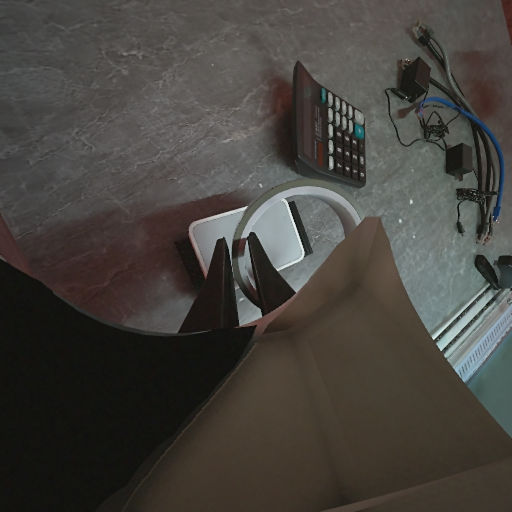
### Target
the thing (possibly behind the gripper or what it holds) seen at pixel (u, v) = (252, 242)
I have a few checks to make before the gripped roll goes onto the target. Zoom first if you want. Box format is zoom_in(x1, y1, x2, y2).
zoom_in(130, 140, 390, 400)
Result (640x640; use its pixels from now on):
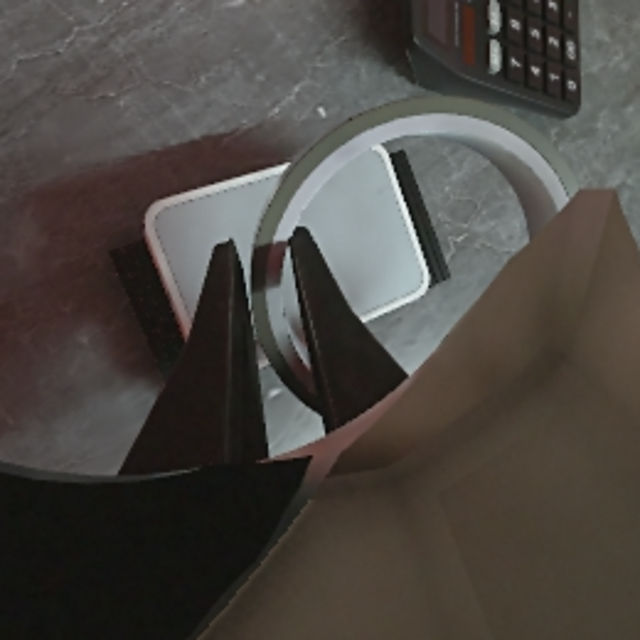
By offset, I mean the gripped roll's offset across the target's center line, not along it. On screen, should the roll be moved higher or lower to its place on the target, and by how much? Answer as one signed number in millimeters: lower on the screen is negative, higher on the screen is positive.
+13 mm
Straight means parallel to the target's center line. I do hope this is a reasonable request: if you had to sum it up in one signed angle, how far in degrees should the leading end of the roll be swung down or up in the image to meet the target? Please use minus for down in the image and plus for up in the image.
-15.3°
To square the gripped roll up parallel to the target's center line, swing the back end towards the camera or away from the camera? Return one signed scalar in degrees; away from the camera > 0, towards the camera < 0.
15.8
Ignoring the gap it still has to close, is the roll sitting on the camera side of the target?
No
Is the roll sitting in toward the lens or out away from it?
out
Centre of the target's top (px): (302, 253)
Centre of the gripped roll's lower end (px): (406, 270)
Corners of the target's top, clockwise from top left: (133, 205), (383, 133), (436, 291), (207, 393)
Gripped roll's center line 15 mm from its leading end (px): (426, 284)
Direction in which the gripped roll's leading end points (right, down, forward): [-0.12, -0.28, 0.95]
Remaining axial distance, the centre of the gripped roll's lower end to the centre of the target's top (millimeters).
Can't tell exactly at this size: about 44 to 62 mm. A closer look would settle it.
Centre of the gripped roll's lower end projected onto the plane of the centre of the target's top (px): (341, 279)
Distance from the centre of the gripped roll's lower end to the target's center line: 19 mm
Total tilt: 21.9°
